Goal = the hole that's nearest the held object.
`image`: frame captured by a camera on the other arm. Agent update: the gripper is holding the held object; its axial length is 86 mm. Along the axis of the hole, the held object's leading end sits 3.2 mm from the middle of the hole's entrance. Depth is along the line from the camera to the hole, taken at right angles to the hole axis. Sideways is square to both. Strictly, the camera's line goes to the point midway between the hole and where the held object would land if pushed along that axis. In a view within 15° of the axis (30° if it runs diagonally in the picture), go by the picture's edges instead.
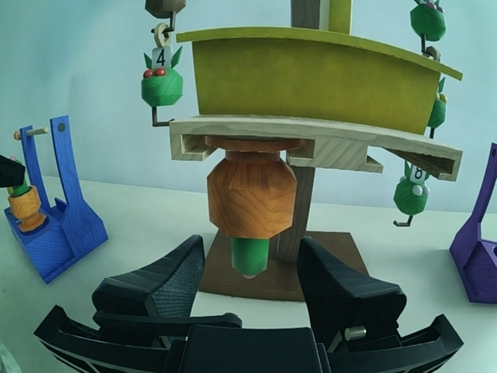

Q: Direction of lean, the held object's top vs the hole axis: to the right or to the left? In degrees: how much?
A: 0°

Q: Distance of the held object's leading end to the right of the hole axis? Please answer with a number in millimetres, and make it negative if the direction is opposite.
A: -1.8
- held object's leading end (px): (32, 223)
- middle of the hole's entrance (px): (34, 225)
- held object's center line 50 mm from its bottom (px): (19, 185)
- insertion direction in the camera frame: [-0.02, 0.92, 0.38]
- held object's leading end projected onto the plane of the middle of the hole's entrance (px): (33, 225)
